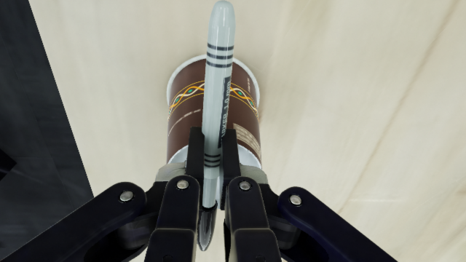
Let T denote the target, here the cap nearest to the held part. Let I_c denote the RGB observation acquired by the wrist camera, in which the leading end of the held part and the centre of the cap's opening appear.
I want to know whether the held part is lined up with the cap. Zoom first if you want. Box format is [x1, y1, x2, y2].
[160, 160, 260, 260]
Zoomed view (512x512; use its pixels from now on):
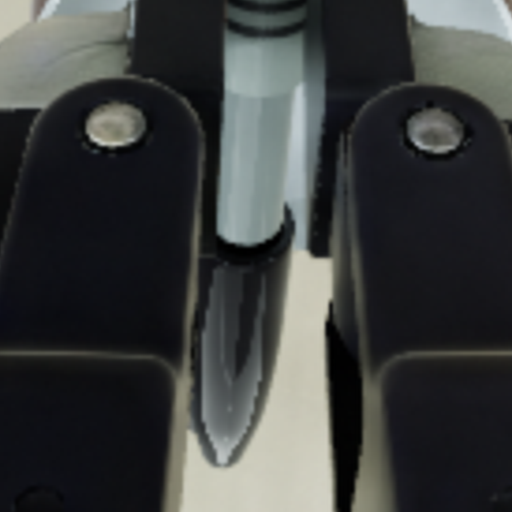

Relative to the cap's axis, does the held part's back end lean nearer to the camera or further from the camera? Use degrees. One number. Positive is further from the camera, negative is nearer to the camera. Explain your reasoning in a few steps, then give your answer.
If it were straight, the held part would be seen about 40° from end-on
It's seen about 39° from end-on
Its back end leans 40 - 39 = 1° nearer to the camera, so its leading end points further from the camera
Final answer: -1

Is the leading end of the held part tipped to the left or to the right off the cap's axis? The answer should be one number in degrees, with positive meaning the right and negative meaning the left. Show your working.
Leading end at (246, 214)
30 mm back along its center line: (260, 34)
If it were straight, that would be at (264, 33)
The difference has a component of 3.6 px to the left
At about 9.14 px/mm, that's 3.6 / 9.14 = 0.4 mm
Its back end leans asin(0.4 / 30) = 1° that way, so its leading end points to the right
Final answer: 1

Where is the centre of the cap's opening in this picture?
(245, 222)

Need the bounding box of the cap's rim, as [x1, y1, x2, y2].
[204, 190, 285, 256]

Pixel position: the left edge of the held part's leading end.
(209, 212)

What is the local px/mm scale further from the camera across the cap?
6.4

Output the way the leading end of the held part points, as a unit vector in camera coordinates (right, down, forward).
[-0.11, 0.82, 0.56]

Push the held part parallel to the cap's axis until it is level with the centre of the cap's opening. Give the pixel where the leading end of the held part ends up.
(244, 235)
